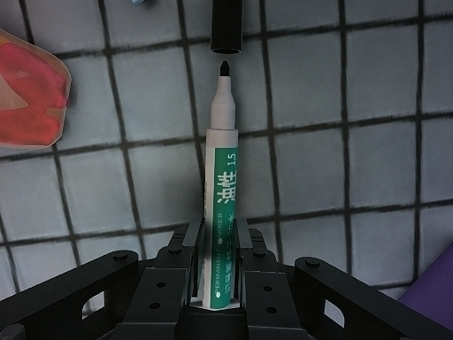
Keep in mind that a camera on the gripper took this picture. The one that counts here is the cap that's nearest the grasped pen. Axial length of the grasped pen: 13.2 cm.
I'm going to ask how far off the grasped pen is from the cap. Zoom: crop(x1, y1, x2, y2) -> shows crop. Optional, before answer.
crop(160, 30, 260, 130)
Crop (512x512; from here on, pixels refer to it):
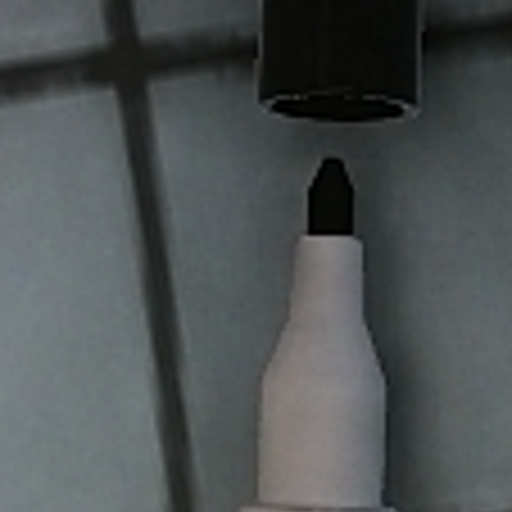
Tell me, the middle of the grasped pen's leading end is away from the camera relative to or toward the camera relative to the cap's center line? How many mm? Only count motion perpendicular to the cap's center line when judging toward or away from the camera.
Can't tell exactly from this view: somewhere between 11 mm toward and 1 mm toward. I'd look again from closer, or from another side.
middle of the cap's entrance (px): x=338, y=109
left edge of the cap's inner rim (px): x=272, y=106
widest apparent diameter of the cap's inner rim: 129 px
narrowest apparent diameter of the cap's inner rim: 24 px
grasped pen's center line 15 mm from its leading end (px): x=326, y=328
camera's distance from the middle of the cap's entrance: 15.4 cm
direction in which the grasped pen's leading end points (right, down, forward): [0.04, -0.98, -0.18]
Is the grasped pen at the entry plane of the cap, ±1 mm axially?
no
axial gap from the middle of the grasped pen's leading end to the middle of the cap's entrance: 5 mm
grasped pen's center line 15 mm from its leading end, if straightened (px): x=327, y=328
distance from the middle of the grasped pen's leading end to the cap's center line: 3 mm
